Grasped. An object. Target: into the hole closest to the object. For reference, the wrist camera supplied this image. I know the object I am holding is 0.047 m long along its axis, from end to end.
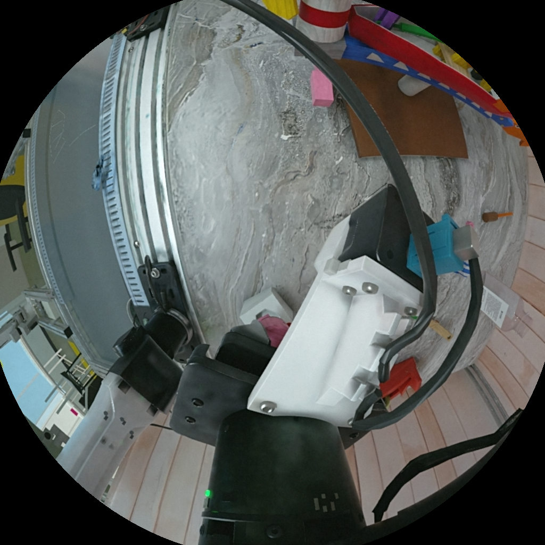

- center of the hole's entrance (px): (268, 322)
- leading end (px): (269, 328)
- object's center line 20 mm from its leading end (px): (272, 334)
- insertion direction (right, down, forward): [-0.10, -0.03, 0.99]
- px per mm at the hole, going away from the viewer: 0.8
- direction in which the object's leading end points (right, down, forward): [-0.13, -0.02, 0.99]
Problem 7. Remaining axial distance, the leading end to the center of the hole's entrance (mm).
Unclear at this size: roughly 22 to 46 mm. A closer look would settle it.
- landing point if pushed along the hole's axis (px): (267, 321)
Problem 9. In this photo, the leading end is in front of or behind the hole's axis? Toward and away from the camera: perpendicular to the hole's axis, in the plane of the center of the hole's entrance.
in front
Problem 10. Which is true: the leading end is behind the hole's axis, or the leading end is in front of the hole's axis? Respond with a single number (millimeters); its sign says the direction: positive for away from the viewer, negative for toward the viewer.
-2
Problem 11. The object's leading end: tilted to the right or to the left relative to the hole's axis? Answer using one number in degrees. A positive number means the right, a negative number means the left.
-1.7
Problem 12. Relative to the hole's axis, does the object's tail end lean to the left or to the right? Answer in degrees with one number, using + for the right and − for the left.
+1.7
